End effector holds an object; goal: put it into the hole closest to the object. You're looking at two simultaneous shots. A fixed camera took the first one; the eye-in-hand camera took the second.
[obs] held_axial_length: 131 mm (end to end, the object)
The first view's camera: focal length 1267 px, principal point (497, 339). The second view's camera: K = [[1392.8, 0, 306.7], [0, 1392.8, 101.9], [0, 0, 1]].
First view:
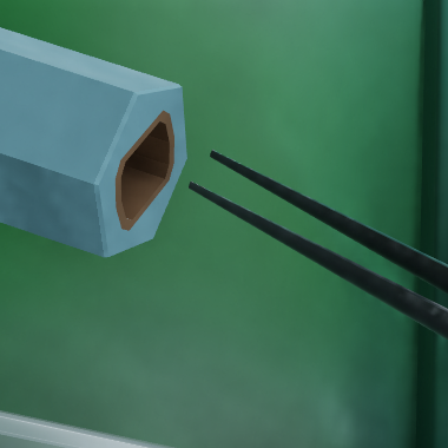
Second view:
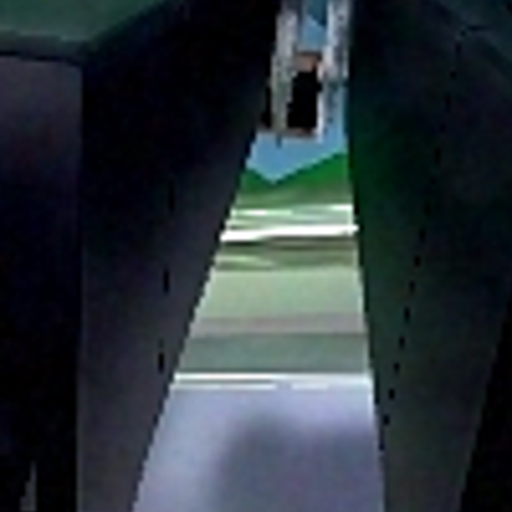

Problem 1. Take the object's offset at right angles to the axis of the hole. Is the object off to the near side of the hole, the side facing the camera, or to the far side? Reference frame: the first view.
near
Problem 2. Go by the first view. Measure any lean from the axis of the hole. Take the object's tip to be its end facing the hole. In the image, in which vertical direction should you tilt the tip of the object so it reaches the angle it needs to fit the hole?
Down
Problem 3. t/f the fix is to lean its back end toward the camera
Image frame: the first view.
true
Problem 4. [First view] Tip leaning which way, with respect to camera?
Toward the camera.
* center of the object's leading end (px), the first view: (200, 168)
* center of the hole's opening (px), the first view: (146, 170)
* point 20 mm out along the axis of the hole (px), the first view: (274, 212)
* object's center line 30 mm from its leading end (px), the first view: (394, 273)
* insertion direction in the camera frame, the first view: [-0.94, -0.31, 0.11]
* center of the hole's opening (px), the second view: (281, 91)
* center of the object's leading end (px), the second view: (298, 141)
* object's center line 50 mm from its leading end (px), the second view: (314, 25)
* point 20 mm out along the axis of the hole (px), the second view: (280, 86)
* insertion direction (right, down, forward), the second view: [-0.01, 0.03, 1.00]
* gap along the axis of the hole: 11 mm
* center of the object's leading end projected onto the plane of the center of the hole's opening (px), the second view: (297, 141)
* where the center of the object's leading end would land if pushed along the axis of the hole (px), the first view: (129, 145)
